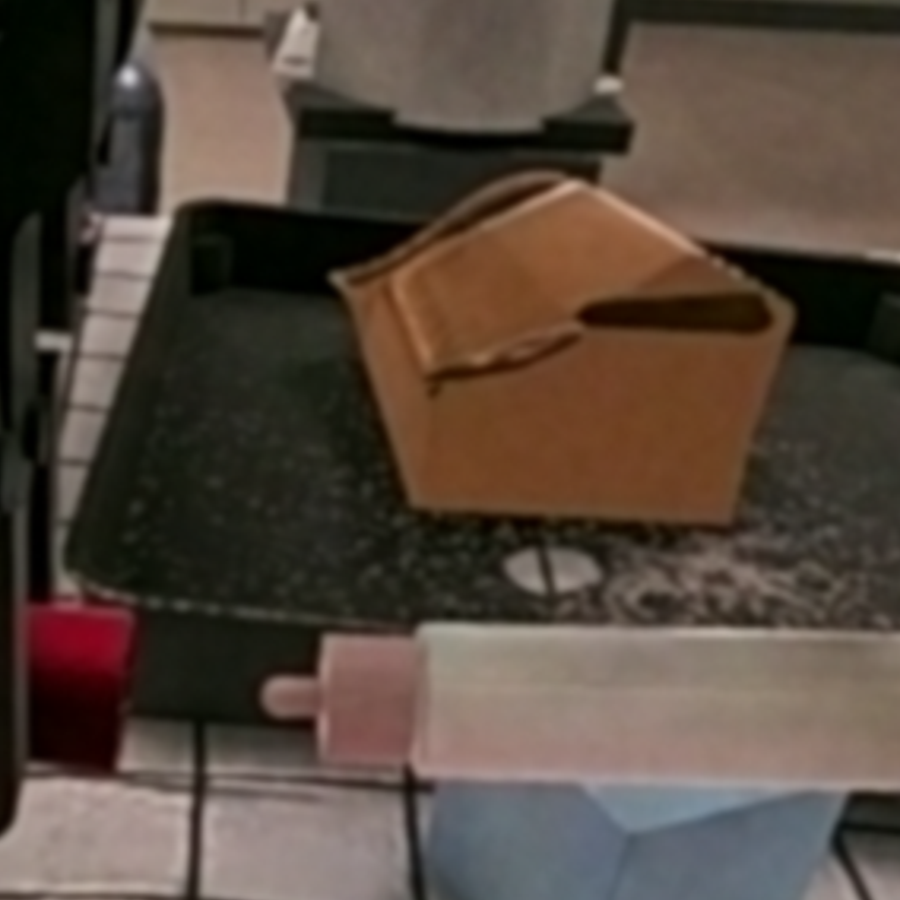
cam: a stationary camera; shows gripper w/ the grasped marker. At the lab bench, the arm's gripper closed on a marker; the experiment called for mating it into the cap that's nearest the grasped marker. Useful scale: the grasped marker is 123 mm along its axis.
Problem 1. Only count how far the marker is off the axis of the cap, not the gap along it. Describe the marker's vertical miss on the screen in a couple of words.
Too far up

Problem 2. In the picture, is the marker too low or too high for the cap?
It's too high in the picture.

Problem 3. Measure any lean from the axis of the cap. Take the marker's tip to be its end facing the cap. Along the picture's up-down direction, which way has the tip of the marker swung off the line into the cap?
Downward

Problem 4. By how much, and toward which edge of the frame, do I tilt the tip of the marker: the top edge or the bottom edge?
4° toward the top edge

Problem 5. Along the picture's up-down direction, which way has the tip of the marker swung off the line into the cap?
Downward

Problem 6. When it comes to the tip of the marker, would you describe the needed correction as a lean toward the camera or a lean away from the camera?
Toward

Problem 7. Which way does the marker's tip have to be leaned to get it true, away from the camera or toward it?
Toward
